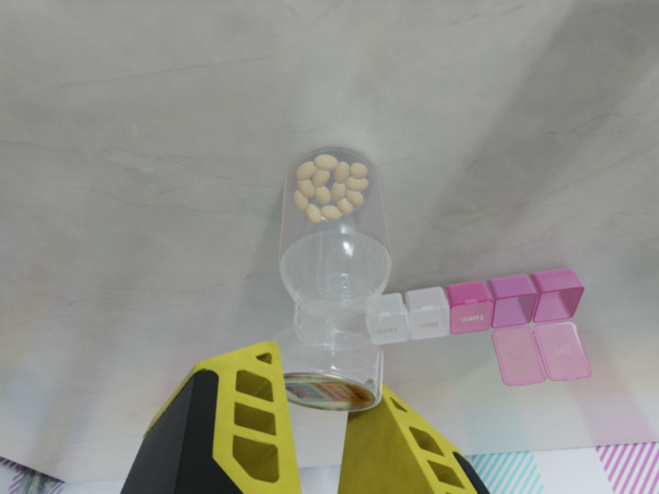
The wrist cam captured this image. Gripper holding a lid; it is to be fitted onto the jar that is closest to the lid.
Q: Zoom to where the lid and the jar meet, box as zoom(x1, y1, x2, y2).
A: zoom(250, 220, 440, 410)
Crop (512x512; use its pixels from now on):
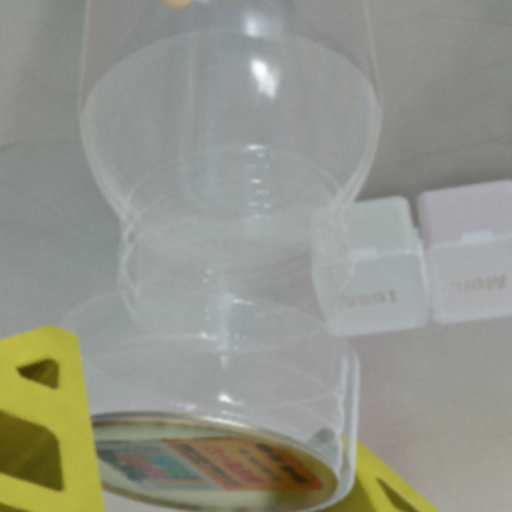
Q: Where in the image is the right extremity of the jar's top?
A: [352, 295]
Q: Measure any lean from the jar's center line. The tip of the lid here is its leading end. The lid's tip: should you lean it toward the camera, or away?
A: away
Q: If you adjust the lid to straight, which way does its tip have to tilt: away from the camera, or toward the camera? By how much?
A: Away from the camera, 5.6 degrees
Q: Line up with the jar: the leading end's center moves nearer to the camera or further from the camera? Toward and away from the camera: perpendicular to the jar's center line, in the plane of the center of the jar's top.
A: Further
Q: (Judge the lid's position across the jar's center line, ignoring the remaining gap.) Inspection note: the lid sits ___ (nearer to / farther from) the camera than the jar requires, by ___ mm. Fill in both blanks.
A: Nearer to, 11.6 mm
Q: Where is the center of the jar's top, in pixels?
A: [238, 298]
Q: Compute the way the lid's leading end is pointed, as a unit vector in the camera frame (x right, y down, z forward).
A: [0.12, -0.80, 0.59]
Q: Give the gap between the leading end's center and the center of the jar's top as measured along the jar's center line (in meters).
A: 0.0149 m
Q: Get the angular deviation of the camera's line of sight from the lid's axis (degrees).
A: 67.8°
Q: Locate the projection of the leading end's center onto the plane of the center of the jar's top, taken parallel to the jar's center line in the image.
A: [206, 255]
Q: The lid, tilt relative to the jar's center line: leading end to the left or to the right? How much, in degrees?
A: Right, 8.2°
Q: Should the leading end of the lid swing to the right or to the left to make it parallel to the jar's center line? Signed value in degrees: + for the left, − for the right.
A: 8.2
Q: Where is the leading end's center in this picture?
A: [208, 353]
